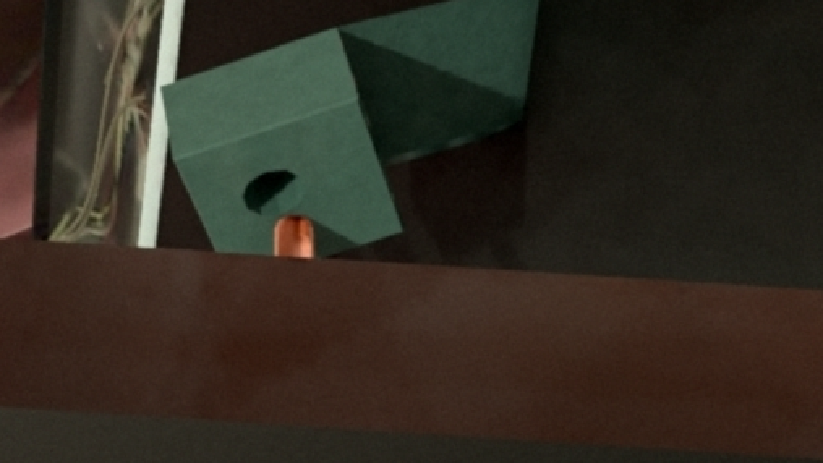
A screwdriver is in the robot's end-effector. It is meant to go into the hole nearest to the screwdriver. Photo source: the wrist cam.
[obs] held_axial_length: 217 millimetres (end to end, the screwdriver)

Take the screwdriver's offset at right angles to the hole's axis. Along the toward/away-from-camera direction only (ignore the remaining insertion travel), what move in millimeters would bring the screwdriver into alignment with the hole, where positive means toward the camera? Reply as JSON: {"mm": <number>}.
{"mm": 8.1}

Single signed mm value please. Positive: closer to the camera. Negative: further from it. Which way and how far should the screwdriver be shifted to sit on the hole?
8.1

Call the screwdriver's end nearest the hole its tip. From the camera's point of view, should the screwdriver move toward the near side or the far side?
Toward the near side.

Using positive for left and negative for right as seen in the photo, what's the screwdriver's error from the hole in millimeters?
-1.7 mm

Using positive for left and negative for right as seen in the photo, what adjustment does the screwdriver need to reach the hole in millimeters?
+1.7 mm

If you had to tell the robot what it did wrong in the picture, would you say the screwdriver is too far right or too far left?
I'd say it's too far right.

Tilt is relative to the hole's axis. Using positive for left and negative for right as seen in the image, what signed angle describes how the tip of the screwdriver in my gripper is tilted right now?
-10°
